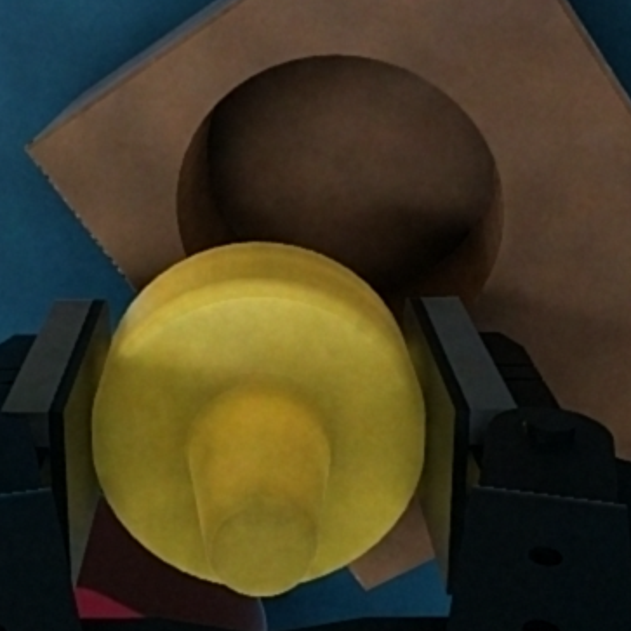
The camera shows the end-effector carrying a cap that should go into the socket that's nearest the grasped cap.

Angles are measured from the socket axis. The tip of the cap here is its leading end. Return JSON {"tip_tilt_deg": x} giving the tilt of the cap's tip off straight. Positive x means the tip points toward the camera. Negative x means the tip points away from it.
{"tip_tilt_deg": -7.1}

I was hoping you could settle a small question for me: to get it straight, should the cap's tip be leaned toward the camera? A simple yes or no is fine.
Yes

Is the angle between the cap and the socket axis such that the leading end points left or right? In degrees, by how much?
left, 7.0 deg

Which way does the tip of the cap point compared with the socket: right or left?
Left

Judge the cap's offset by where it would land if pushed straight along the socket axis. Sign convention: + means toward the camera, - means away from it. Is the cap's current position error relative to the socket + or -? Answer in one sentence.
The error is -.

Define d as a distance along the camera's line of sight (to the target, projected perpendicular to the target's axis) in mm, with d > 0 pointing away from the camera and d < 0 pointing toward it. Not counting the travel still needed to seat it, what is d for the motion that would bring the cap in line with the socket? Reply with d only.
-22.0

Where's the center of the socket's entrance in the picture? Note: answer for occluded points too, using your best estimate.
(337, 214)

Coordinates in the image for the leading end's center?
(258, 387)

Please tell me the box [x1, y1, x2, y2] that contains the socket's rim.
[176, 55, 503, 360]

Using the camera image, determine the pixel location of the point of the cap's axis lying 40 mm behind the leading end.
(261, 554)

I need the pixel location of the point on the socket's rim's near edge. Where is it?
(376, 59)

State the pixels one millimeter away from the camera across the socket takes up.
6.8

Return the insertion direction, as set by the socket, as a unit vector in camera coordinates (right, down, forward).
[0.14, -0.34, 0.93]

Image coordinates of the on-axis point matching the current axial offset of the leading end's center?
(329, 249)

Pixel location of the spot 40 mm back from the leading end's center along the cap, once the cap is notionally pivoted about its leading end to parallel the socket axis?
(204, 584)

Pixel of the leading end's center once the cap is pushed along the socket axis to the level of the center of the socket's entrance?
(269, 345)

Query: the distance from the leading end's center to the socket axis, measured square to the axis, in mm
22.5 mm
